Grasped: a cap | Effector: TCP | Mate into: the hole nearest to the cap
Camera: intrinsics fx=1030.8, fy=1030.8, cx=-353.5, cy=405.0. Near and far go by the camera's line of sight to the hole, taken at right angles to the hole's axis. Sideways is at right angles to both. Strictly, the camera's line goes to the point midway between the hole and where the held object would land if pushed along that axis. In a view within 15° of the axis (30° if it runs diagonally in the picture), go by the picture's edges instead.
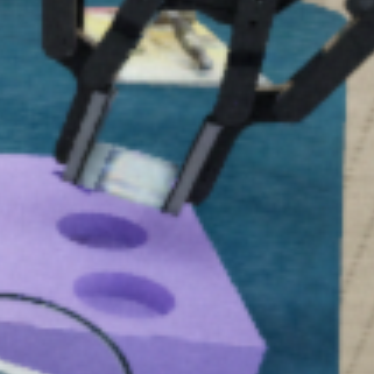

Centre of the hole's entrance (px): [101, 230]
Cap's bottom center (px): [118, 197]
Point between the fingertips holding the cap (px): [126, 179]
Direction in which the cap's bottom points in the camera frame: [-0.28, 0.91, 0.31]
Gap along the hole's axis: 14.3 mm
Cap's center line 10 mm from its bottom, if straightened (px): [124, 174]
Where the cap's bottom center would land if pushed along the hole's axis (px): [110, 229]
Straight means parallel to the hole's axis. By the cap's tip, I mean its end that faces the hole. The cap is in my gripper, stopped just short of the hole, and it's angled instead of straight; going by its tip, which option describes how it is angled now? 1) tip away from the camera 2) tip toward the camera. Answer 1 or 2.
2
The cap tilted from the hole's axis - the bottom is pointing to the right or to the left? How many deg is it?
9° left
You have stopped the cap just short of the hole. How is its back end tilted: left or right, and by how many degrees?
Right, 9°
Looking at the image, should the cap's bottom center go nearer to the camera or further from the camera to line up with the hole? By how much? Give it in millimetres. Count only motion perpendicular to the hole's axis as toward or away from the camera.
Unclear from this view: probably between 10.0 mm nearer and 6.0 mm further. A closer look or another angle would help.
